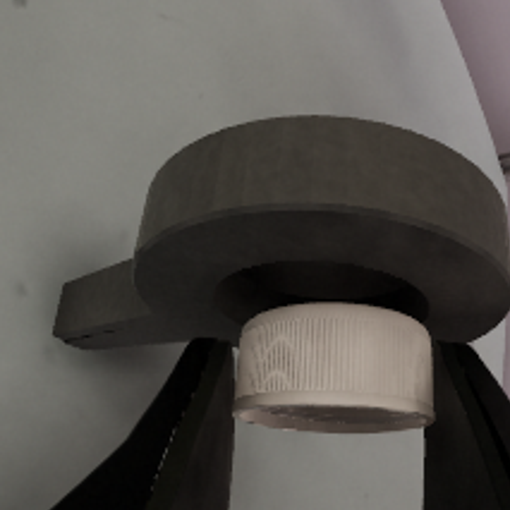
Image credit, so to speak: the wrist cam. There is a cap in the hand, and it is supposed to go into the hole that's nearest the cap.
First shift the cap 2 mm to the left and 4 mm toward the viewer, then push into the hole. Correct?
Yes. It's already straight, so go ahead.
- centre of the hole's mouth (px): (320, 309)
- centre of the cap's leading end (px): (335, 332)
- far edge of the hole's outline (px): (320, 342)
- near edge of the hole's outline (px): (321, 260)
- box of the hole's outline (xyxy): [213, 260, 430, 343]
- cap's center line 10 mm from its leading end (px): (333, 395)
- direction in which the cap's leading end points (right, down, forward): [0.06, -0.96, 0.28]
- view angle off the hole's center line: 69 deg
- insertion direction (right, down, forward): [0.09, -0.95, 0.31]
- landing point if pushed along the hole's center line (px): (336, 320)
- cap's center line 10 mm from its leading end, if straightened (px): (332, 394)
